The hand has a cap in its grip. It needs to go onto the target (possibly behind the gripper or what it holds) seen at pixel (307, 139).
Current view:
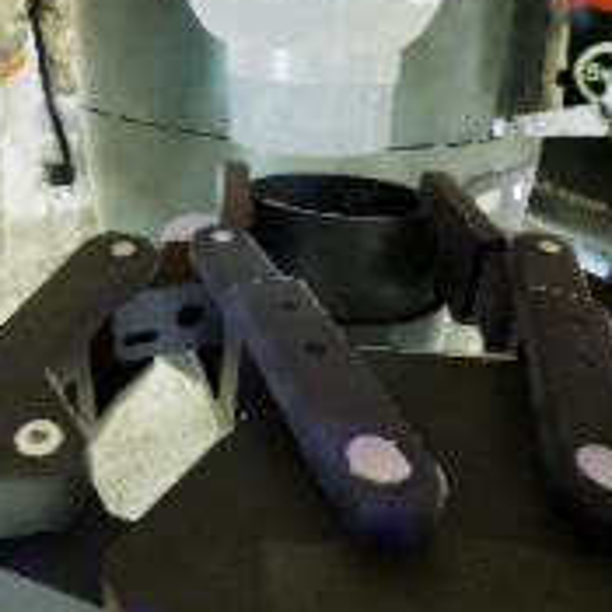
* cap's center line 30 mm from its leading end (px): (332, 307)
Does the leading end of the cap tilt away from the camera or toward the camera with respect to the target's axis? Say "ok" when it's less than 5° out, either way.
ok
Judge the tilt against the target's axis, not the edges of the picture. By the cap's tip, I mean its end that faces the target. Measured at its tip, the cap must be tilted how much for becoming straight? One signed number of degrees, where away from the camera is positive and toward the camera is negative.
-3°
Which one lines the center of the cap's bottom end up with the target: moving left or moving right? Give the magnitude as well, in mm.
left, 9.1 mm
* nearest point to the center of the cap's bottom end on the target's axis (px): (305, 176)
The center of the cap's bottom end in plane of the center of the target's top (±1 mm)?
no
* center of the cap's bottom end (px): (340, 191)
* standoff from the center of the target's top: 10.1 mm
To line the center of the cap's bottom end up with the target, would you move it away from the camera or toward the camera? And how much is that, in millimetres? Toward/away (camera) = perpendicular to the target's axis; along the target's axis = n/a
Unclear from this view: somewhere between 6.0 mm toward and 15.0 mm away. A closer look or another angle would help.
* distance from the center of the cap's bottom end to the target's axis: 15.0 mm
